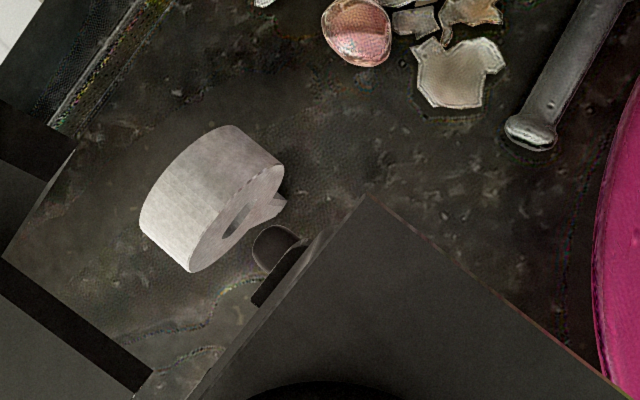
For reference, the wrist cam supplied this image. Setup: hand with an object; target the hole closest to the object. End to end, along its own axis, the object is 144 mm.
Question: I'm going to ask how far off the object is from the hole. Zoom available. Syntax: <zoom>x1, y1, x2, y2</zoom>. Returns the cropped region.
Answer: <zoom>190, 170, 290, 270</zoom>
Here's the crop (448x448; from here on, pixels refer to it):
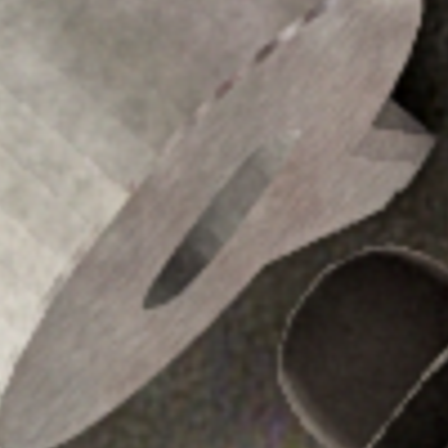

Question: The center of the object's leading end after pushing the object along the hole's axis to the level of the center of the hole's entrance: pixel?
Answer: [215, 209]

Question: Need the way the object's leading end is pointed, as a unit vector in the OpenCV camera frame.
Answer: [-0.76, -0.63, 0.14]

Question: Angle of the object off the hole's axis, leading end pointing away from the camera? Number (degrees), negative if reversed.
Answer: 1

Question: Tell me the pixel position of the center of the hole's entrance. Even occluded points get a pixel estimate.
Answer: [221, 219]

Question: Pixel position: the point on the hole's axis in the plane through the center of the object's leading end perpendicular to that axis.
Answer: [316, 300]

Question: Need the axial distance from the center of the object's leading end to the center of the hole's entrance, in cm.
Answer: 1.18 cm

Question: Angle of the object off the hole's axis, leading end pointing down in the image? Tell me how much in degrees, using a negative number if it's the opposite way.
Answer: 0

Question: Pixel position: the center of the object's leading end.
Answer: [312, 291]

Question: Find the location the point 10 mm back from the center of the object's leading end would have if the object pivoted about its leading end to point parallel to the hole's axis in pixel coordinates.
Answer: [396, 363]

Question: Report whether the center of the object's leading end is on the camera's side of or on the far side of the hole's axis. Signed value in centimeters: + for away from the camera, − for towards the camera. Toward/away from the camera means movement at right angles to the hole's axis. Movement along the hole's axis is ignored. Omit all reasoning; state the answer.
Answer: -0.45

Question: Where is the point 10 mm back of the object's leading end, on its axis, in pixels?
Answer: [395, 363]
